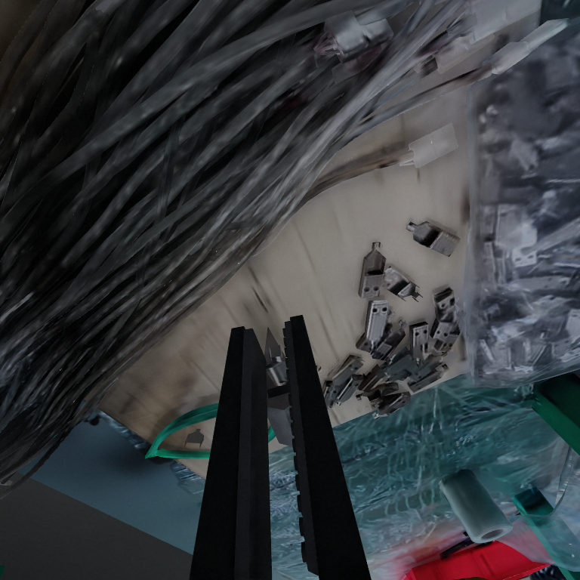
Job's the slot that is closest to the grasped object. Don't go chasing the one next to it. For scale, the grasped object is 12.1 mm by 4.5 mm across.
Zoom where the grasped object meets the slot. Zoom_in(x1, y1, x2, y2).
zoom_in(190, 250, 370, 430)
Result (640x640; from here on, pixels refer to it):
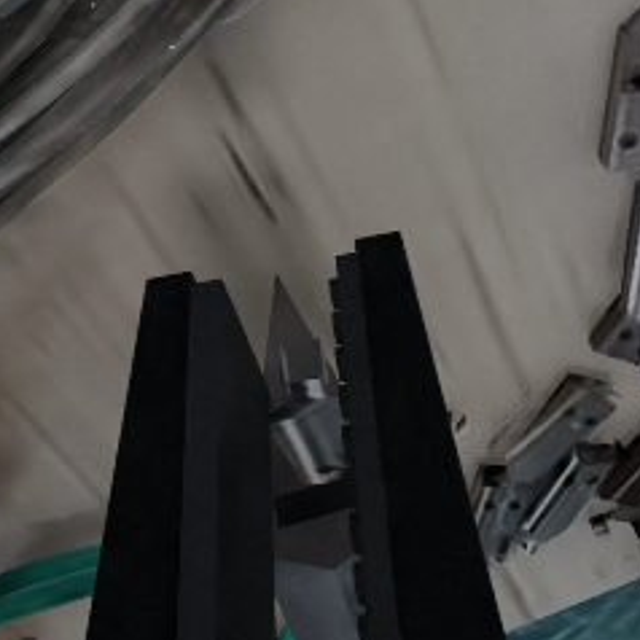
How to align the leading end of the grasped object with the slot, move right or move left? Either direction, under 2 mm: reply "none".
left
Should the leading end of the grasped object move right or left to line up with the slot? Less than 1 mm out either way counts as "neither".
left
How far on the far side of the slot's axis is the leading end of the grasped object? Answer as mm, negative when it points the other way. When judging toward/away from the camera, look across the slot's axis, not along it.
-4.8
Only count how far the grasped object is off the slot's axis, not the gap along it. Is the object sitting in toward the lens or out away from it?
in
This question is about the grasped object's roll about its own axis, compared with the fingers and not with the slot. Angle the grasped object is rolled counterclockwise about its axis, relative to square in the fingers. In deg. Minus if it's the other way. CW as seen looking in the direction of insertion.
1
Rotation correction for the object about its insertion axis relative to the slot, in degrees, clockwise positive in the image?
-6
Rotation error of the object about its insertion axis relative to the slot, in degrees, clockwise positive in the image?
+6
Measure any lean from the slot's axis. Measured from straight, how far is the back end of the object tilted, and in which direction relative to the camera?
20°, toward the camera
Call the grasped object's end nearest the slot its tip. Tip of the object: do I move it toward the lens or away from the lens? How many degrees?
Toward the lens, 20°
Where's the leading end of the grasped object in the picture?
(349,460)
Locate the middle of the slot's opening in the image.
(320,500)
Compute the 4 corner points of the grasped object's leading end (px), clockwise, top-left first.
(301,451), (392,434), (398,469), (305,486)
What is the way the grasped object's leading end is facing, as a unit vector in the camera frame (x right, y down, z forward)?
[0.14, 0.54, 0.83]
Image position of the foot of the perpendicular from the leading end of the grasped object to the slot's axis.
(301,447)
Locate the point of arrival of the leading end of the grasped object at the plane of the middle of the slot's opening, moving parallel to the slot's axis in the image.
(366,513)
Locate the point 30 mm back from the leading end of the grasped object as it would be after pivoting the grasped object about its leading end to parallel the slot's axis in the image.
(295,296)
